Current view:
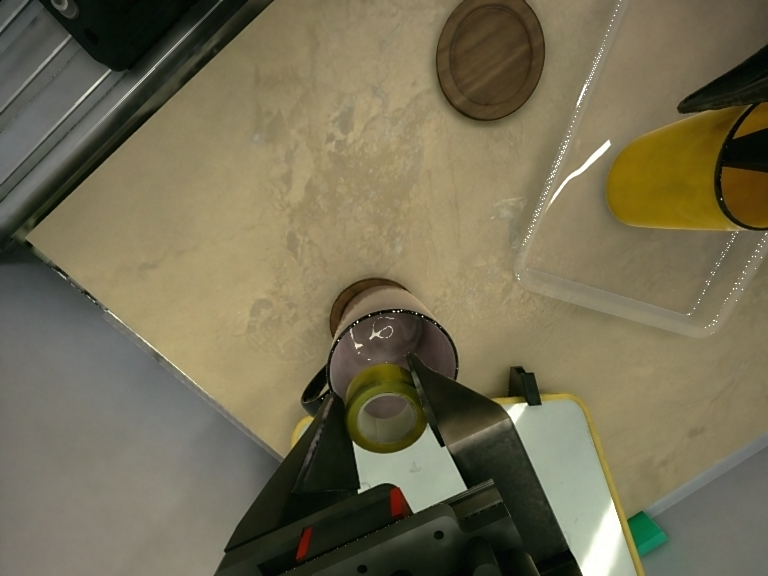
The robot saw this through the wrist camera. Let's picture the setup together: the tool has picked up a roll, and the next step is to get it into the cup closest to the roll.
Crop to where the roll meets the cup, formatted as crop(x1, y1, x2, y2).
crop(220, 240, 520, 540)
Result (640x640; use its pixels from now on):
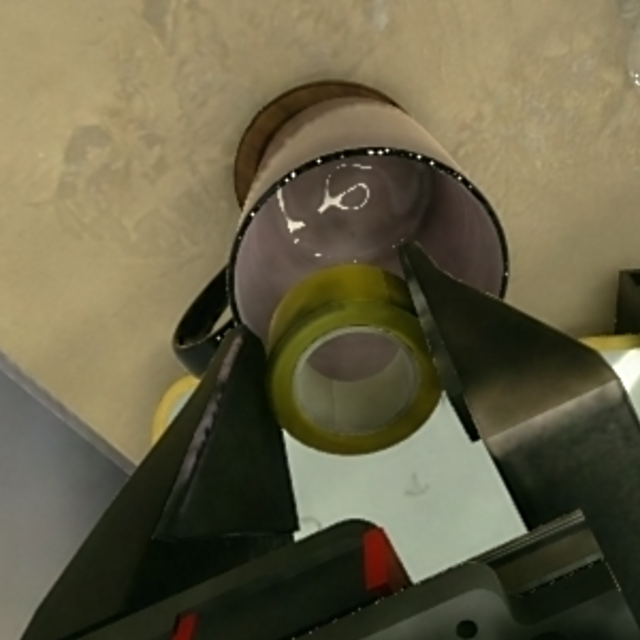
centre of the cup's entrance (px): [370, 280]
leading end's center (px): [351, 337]
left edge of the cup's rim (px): [237, 304]
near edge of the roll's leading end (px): [338, 265]
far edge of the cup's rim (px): [388, 392]
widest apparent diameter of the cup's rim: 267 px
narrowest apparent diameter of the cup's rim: 235 px
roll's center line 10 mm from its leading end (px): [353, 361]
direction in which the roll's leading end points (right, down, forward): [-0.07, -0.24, 0.97]
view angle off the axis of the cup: 32°
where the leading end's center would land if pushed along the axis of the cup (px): [346, 301]
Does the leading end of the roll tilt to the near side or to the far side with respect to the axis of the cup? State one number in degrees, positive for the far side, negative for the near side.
0
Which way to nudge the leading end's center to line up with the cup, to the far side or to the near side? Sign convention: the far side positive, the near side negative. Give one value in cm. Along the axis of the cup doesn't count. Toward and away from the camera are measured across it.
-0.6
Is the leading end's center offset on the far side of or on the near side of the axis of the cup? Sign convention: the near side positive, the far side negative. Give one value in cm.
-0.6
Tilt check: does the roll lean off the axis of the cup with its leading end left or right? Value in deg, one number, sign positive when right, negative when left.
0
